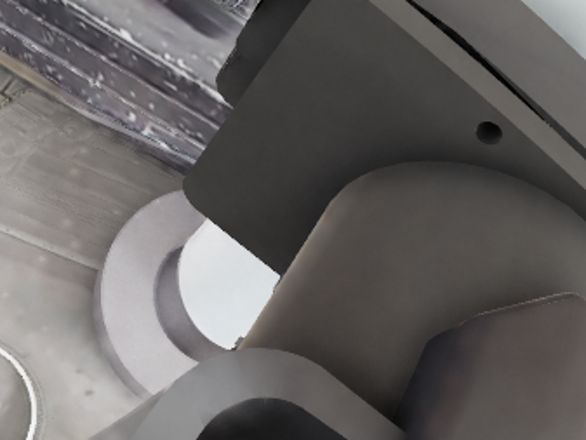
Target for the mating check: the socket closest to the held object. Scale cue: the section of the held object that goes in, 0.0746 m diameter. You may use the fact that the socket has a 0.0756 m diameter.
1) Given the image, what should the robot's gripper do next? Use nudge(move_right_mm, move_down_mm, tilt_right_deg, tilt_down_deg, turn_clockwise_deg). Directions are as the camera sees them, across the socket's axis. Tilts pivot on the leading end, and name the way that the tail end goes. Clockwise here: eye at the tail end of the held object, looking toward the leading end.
nudge(-9.2, 7.2, -1, 2, 0)
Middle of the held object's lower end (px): (241, 284)
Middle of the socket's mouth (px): (220, 298)
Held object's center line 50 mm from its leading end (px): (279, 255)
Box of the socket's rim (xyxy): [153, 232, 284, 367]
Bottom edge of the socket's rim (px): (218, 367)
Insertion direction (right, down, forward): [-0.41, 0.42, 0.81]
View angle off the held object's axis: 27 deg
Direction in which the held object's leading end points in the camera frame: [-0.43, 0.45, 0.79]
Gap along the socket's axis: 6.5 mm
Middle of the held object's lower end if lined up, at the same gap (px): (224, 295)
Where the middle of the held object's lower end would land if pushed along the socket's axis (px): (237, 287)
